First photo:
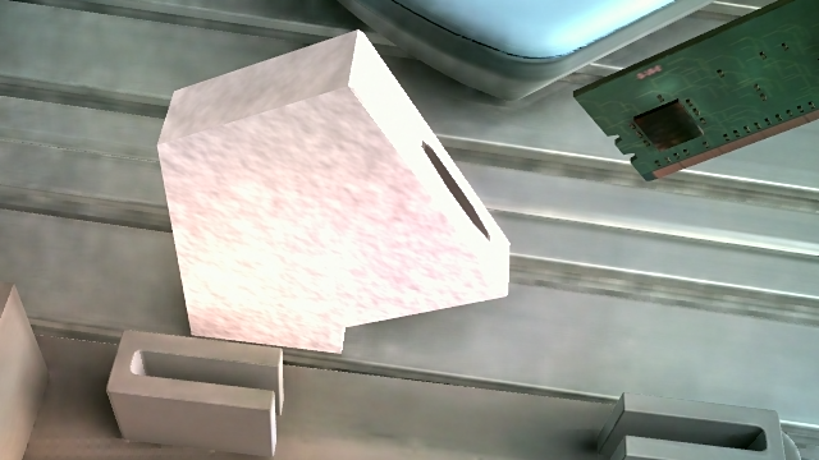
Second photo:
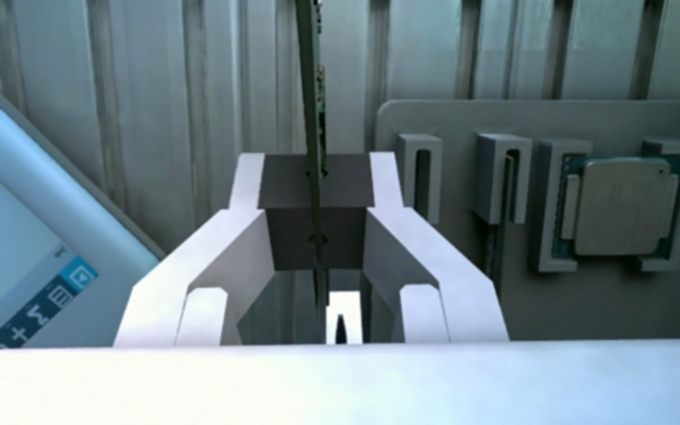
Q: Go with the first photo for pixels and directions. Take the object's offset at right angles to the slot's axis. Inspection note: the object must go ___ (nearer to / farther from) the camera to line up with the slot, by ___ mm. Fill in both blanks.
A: Nearer to, 5.3 mm
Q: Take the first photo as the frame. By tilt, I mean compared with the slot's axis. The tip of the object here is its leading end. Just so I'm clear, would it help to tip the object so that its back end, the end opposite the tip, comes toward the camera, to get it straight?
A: No
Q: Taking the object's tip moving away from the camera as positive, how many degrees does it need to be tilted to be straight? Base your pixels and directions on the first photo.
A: -7.7°
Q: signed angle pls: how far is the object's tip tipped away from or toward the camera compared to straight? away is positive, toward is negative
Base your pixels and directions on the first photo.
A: +7.7°
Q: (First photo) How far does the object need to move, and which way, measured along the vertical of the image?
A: 3.4 mm toward the bottom
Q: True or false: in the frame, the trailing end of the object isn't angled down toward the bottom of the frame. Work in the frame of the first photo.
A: True
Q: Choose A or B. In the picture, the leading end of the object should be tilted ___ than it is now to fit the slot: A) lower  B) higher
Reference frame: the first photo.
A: B
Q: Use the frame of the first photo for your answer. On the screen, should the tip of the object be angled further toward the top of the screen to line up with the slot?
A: Yes
